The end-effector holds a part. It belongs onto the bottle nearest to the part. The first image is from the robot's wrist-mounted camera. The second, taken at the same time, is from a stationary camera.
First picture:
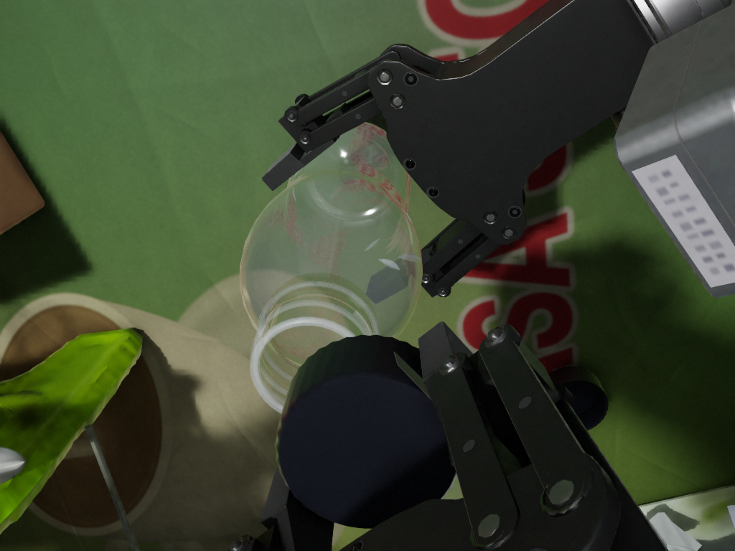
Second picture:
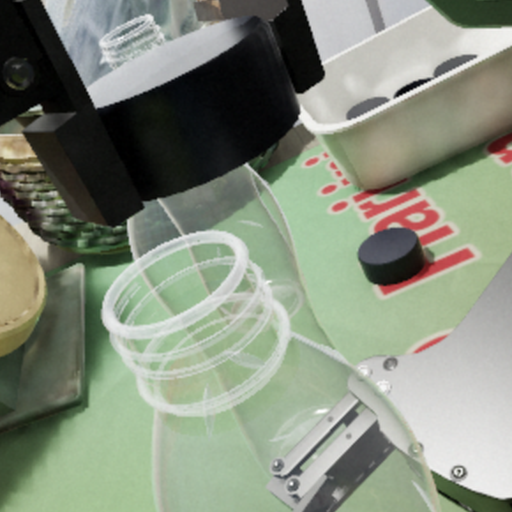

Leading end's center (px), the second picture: (201, 147)

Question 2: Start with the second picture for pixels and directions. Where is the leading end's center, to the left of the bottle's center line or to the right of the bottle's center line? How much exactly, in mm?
17.7 mm right

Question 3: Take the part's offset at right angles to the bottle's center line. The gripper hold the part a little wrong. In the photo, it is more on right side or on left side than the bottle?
Right side
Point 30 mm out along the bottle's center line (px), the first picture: (294, 445)
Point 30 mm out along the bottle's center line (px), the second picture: (100, 156)

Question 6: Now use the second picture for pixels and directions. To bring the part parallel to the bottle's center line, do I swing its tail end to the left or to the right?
Left
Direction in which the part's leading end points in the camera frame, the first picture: [0.02, -0.34, 0.94]
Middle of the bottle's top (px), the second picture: (170, 277)

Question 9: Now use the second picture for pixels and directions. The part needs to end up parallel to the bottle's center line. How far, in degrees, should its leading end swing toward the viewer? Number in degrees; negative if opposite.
-3.9

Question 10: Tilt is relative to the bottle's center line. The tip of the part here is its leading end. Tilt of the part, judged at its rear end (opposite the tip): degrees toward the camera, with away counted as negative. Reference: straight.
-3.9°
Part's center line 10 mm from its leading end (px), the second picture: (180, 100)
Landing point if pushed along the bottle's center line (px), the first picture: (373, 361)
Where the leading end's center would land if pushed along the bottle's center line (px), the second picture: (246, 238)
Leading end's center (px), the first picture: (369, 411)
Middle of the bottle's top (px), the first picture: (310, 373)
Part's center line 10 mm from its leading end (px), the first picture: (369, 435)

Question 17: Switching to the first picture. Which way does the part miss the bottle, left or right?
right

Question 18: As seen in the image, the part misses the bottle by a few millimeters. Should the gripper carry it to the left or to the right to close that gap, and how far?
To the left, 16.4 mm
